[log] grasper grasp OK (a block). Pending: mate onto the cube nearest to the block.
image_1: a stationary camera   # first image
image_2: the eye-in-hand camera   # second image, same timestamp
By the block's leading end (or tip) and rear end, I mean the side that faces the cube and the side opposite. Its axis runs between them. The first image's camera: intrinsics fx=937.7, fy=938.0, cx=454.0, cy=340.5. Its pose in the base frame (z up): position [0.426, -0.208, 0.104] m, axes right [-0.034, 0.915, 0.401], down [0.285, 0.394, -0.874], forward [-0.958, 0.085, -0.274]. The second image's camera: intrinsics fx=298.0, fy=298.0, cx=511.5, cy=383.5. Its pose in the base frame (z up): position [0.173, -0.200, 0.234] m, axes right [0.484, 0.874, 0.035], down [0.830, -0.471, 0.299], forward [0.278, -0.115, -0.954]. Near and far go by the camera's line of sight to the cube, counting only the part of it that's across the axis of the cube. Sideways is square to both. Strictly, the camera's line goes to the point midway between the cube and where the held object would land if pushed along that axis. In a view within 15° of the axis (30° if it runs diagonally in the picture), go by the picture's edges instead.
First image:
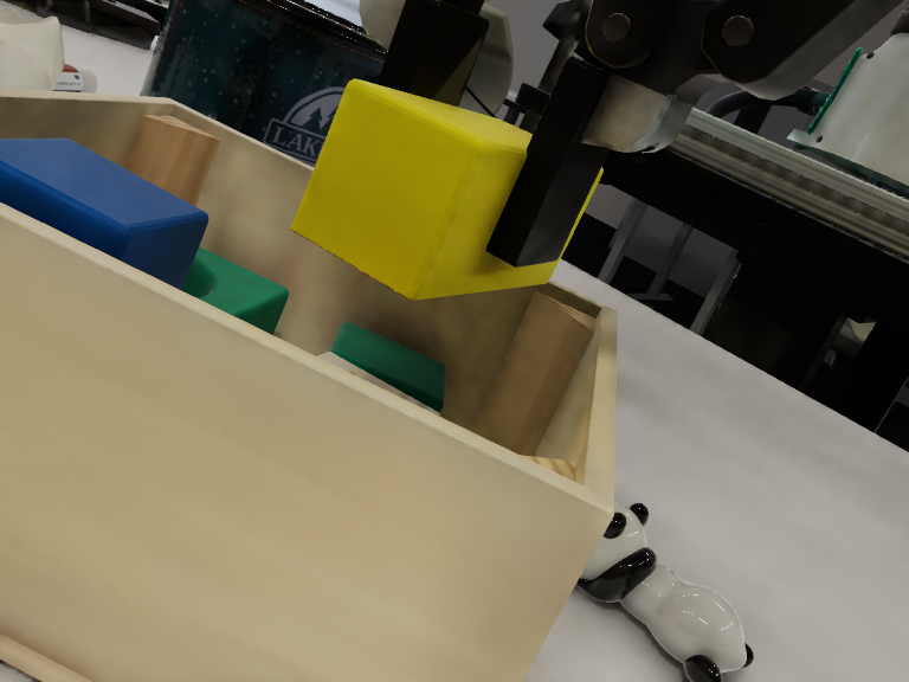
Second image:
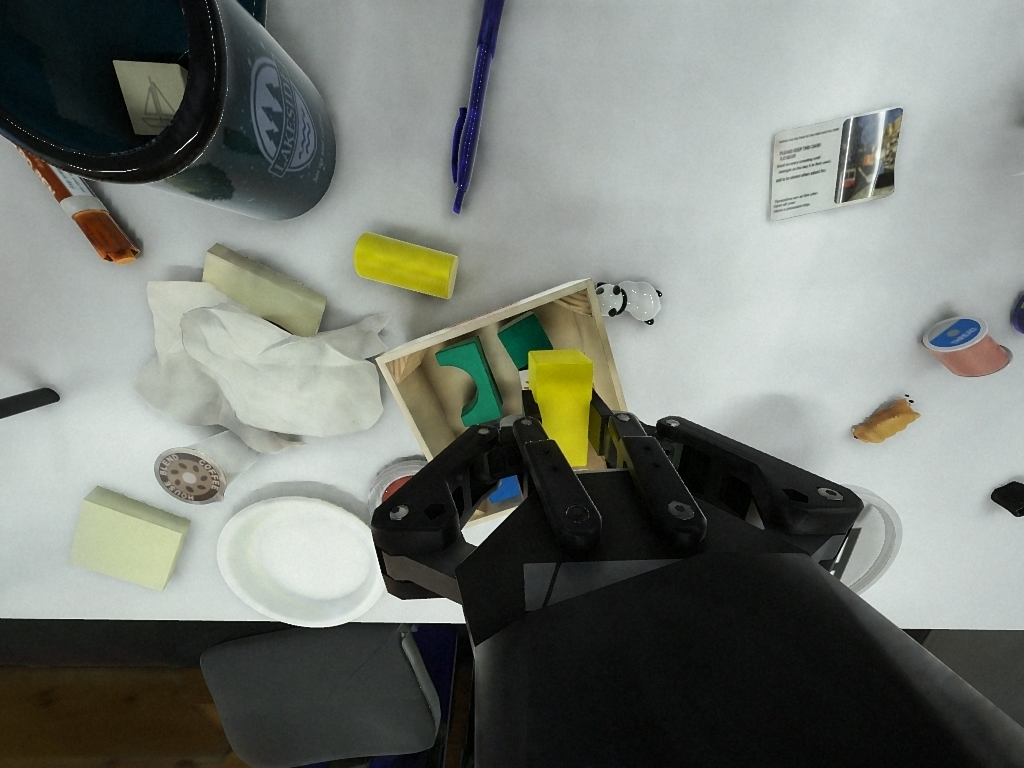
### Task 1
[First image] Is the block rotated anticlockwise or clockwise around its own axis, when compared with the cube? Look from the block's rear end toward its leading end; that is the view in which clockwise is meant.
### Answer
Clockwise

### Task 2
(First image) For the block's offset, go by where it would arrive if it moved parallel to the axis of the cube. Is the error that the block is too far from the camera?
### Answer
Yes

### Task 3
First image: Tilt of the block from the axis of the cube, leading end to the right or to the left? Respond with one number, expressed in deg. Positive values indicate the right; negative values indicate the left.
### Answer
1

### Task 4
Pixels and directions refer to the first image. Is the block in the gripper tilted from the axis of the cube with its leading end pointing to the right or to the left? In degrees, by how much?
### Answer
1° right

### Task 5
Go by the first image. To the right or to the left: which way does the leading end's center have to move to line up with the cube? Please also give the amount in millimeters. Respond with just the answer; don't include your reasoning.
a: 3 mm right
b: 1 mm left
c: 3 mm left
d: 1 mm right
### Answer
c

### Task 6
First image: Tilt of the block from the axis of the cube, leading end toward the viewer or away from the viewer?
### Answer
Away
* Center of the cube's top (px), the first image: (358, 395)
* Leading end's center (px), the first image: (432, 259)
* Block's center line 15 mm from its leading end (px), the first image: (460, 190)
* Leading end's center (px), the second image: (552, 397)
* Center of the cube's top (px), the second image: (543, 387)
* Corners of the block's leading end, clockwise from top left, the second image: (528, 350), (578, 349), (574, 439), (528, 441)
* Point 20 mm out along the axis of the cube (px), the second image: (547, 396)
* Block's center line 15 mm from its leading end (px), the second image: (556, 408)
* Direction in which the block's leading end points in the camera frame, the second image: [-0.03, -0.33, 0.94]
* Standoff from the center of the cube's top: 32 mm
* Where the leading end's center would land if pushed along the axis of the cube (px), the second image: (545, 382)
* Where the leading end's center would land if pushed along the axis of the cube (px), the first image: (372, 396)

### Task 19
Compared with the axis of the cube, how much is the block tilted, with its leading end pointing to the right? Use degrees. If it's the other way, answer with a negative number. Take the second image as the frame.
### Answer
1

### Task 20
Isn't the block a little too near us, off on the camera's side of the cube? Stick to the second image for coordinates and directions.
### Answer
Yes

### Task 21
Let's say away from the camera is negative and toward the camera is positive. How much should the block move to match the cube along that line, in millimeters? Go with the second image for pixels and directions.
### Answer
-3 mm
